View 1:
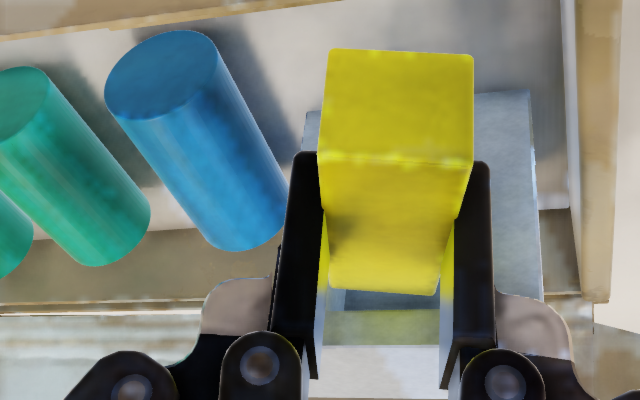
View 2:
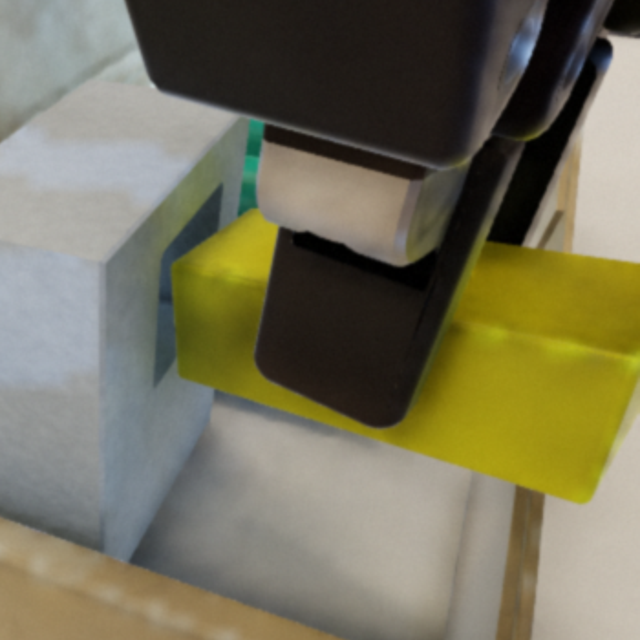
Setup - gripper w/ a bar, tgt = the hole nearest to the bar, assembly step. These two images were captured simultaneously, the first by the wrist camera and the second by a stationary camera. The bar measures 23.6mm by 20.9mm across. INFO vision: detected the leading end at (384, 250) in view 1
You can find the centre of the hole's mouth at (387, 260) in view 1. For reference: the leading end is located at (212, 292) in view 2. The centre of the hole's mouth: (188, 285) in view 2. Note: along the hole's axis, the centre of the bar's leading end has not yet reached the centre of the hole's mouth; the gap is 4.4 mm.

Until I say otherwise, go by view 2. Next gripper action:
Tilt the bar's rear end 17° further from the camera, pivoting on its leading end. Then slide it straight in.
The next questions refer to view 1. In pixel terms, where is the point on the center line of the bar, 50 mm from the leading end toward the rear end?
(394, 136)
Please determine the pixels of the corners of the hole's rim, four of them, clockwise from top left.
(335, 218), (449, 211), (448, 308), (323, 311)
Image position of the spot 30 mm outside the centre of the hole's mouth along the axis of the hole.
(357, 185)
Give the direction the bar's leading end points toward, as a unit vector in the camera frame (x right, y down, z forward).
[0.04, 0.44, 0.90]
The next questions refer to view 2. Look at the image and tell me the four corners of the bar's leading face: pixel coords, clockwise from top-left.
(167, 262), (251, 204), (250, 317), (175, 379)
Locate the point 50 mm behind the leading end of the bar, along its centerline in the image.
(546, 368)
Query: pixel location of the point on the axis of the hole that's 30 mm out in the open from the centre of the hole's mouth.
(371, 326)
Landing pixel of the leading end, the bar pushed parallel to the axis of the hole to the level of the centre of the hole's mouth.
(188, 287)
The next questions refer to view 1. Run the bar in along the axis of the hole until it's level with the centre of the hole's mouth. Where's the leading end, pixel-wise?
(388, 259)
